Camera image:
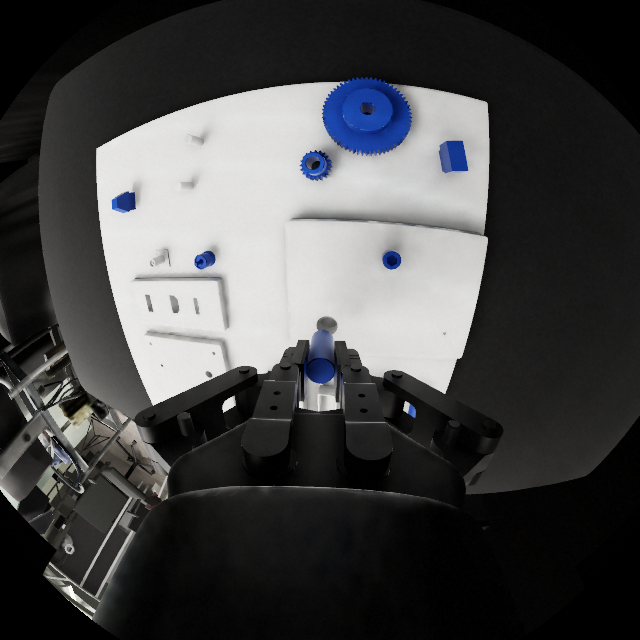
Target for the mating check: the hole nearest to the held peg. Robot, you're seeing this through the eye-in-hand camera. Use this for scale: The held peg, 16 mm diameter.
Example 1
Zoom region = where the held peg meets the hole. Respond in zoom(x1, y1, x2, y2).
zoom(290, 290, 410, 410)
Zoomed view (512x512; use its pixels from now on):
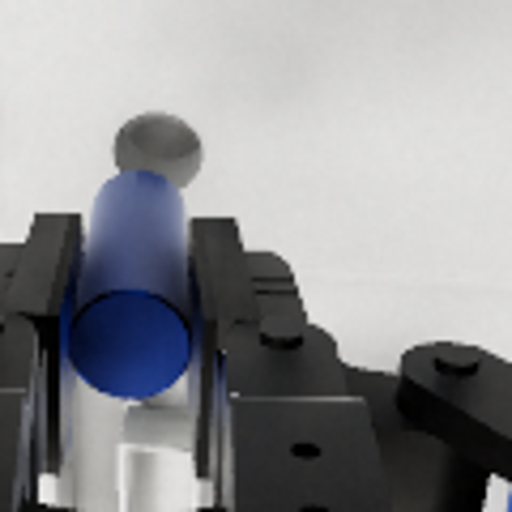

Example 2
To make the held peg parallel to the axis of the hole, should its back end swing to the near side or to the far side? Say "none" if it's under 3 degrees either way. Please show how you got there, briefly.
Leading end at (138, 214)
30 mm back along its center line: (133, 286)
If it were straight, that would be at (110, 316)
The difference has a component of 32.0 px to the near side
At about 5.62 px/mm, that's 32.0 / 5.62 = 5.7 mm
Its back end leans asin(5.7 / 30) = 11° that way, so its leading end points to the far side
Final answer: Far side

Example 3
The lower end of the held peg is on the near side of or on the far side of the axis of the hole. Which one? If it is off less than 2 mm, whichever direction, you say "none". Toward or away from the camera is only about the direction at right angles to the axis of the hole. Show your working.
Leading end at (138, 214), hole at (157, 153)
Gap along the axis ≈ 22.3 mm
Pushed straight in, it lands at (154, 154)
Its miss has a component of 1.7 px to the far side
Scale that way ≈ 4.76 px/mm
Offset = 1.7 / 4.76 = 0.4 mm
Final answer: none

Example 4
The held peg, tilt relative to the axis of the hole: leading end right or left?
Left

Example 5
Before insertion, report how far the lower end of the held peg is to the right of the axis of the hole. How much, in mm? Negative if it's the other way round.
-0.5

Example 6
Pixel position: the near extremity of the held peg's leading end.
(149, 170)

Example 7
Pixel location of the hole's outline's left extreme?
(113, 141)

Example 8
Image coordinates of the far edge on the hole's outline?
(147, 191)

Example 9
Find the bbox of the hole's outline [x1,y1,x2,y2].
[113, 112, 202, 192]

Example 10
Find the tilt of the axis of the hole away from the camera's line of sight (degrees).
28 degrees

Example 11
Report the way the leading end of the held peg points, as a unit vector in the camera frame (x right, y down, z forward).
[0.03, -0.27, 0.96]

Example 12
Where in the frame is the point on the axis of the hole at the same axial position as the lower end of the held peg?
(142, 212)

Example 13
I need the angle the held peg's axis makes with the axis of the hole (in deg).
12 degrees
